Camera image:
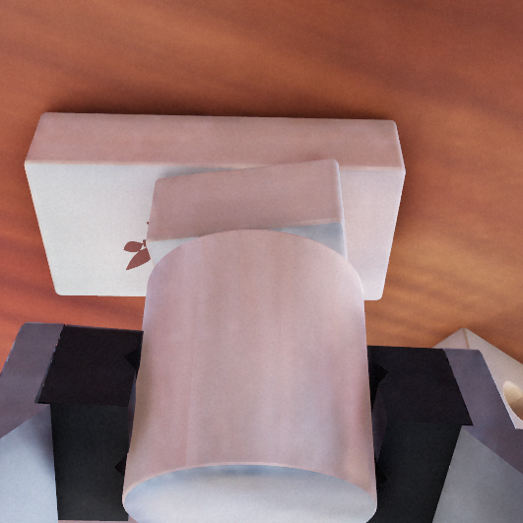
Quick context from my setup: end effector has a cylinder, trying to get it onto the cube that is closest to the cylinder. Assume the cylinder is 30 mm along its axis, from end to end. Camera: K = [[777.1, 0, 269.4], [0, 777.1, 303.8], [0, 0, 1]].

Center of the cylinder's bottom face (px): (255, 294)
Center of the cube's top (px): (257, 300)
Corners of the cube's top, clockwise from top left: (142, 240), (345, 219), (356, 352), (185, 367)
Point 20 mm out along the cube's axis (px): (256, 403)
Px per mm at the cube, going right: 6.3
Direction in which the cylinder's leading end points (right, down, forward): [0.01, -0.84, 0.55]
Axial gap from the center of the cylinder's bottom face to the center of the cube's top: 12.2 mm
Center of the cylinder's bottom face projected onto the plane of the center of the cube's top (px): (256, 234)
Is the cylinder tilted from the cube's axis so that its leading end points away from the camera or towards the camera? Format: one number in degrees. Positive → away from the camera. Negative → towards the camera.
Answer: -10.3
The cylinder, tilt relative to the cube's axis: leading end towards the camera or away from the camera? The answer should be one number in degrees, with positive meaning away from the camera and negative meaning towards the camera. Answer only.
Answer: -10.3
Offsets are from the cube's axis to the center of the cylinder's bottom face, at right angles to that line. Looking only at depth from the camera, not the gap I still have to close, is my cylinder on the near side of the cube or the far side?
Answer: It's on the near side.
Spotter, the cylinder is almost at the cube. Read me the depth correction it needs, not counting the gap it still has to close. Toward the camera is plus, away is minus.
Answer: -13.9 mm
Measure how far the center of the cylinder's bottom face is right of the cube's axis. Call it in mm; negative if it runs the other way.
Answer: -0.4
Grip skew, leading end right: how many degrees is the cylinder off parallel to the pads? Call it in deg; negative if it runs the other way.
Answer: 0.0
